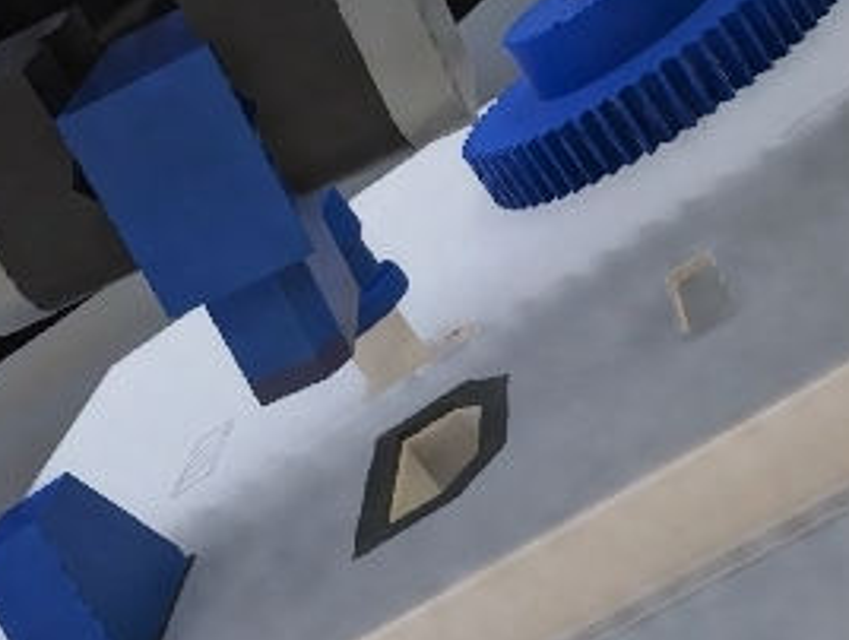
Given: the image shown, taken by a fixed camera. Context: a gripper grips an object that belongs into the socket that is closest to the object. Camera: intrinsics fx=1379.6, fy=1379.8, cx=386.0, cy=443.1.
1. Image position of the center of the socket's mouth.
[433, 451]

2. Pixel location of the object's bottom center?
[314, 341]

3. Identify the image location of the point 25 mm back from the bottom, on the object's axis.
[162, 66]

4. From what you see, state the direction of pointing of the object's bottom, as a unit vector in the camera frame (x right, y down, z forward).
[0.43, 0.78, 0.46]

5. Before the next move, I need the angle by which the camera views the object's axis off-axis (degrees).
68 deg

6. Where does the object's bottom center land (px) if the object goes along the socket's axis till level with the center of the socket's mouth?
[426, 484]

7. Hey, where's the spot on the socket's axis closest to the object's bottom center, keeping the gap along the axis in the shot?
[326, 313]

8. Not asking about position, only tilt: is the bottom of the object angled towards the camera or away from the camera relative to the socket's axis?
away

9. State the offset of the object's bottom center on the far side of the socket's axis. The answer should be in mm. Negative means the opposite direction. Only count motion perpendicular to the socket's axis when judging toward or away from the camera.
-5.5

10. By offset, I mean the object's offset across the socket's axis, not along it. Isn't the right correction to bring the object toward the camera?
No

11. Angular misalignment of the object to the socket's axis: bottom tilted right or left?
left

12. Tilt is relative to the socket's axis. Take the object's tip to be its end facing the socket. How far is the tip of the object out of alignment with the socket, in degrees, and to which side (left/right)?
9 degrees, left
